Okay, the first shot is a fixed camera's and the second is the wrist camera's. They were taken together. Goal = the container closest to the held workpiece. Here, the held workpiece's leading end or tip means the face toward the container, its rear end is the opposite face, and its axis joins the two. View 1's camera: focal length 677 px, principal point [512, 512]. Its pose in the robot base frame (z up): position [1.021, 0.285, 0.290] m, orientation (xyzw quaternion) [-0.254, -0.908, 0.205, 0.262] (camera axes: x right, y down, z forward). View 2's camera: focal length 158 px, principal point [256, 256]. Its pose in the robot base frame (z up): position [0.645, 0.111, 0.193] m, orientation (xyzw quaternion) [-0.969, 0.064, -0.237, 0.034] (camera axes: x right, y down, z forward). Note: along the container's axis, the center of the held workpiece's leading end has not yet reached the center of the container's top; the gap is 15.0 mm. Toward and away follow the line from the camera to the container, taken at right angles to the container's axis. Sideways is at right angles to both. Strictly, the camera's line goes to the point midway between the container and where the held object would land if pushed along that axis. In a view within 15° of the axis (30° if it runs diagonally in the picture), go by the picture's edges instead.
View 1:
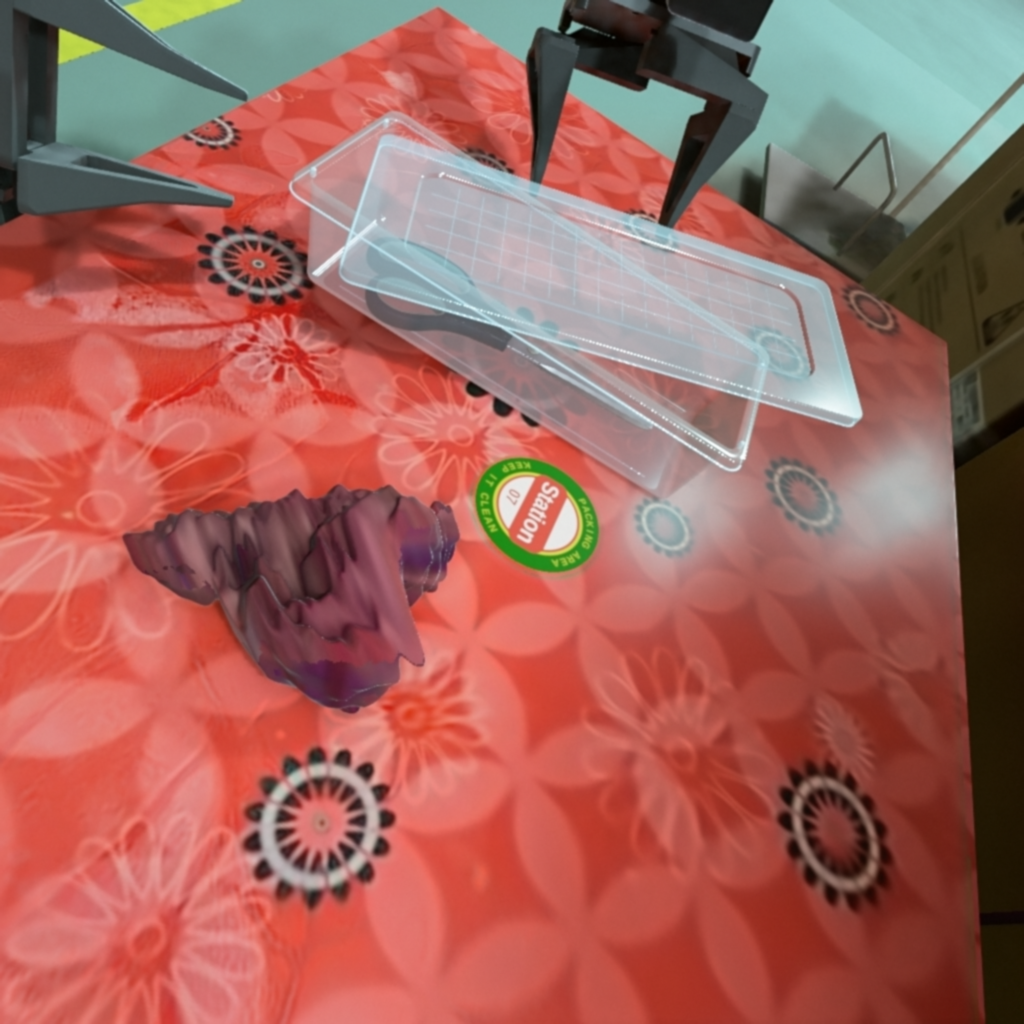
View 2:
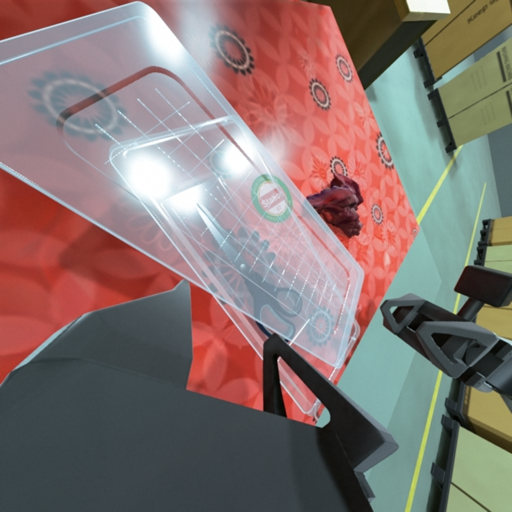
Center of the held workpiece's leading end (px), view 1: [617, 285]
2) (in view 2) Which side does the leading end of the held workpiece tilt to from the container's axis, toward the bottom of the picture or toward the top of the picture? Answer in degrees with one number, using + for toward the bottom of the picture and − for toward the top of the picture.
-2
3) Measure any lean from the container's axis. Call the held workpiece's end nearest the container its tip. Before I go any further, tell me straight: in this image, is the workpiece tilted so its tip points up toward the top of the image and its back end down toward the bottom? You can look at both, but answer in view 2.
Yes
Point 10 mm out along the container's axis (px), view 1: [565, 261]
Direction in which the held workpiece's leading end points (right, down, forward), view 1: [-0.29, 0.49, 0.82]
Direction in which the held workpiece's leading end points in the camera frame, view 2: [-0.53, 0.08, 0.84]
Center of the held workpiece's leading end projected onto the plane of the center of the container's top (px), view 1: [605, 305]
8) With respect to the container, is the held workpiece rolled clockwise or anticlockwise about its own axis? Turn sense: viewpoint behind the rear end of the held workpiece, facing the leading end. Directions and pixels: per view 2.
Anticlockwise
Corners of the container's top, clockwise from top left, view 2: [100, 145], [238, 112], [362, 330], [312, 421]
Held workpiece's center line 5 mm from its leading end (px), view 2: [269, 237]
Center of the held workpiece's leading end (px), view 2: [265, 238]
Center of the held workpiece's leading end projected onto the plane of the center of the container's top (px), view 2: [257, 241]
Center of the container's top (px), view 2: [276, 269]
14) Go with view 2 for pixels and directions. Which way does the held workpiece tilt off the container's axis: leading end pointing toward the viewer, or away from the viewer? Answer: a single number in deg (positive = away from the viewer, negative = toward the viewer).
-5
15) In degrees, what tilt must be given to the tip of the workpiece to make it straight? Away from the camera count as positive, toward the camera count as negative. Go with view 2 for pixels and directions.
+5°
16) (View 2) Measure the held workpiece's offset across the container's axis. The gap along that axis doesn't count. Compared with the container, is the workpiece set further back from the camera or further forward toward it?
Further forward
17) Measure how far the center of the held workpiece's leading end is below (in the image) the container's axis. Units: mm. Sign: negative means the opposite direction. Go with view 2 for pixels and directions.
-28.7
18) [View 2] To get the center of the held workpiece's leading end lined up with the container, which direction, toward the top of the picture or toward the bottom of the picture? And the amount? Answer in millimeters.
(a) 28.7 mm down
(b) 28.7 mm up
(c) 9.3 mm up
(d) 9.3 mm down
a
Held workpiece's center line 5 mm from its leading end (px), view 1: [621, 278]
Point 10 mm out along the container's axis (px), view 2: [282, 269]
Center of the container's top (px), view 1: [557, 275]
